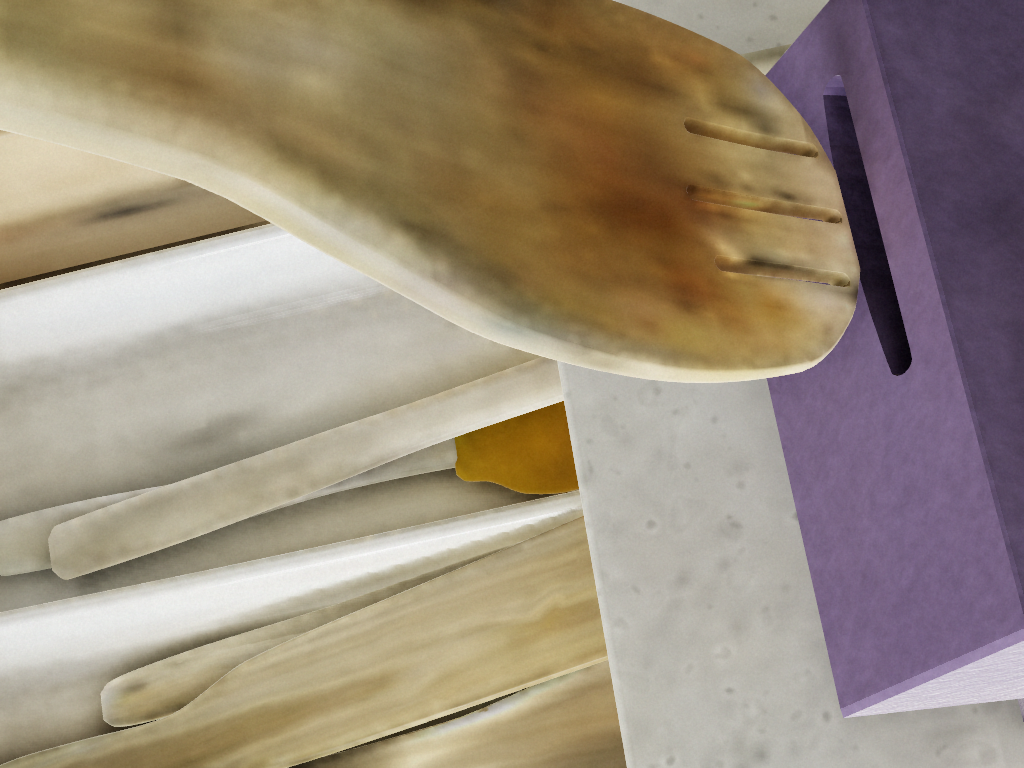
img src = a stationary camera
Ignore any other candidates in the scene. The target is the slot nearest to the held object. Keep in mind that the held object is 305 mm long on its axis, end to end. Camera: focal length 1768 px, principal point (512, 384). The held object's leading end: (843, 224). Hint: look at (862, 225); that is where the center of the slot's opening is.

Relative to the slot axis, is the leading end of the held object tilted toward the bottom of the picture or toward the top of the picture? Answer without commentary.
down
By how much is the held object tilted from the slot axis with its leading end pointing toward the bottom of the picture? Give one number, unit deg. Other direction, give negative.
8
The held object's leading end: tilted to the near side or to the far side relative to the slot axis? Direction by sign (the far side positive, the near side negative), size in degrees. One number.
17
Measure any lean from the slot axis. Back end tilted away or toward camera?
toward
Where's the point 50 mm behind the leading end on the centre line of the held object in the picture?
(580, 168)
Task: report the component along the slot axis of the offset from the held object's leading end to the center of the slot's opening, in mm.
3.2 mm
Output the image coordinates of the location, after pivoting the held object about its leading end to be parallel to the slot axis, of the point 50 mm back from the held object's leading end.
(519, 222)
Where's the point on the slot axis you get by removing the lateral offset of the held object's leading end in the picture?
(842, 225)
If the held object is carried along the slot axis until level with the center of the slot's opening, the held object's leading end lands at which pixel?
(862, 224)
